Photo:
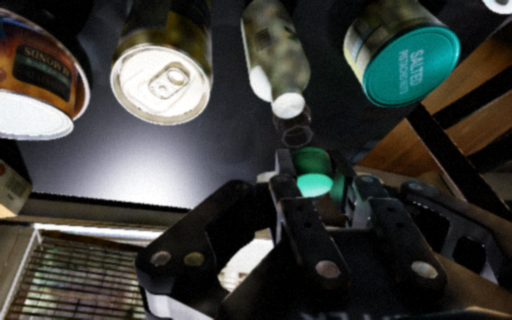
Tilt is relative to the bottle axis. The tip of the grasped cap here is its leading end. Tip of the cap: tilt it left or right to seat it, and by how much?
Left by 7°
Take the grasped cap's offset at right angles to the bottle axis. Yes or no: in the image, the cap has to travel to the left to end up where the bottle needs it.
Yes
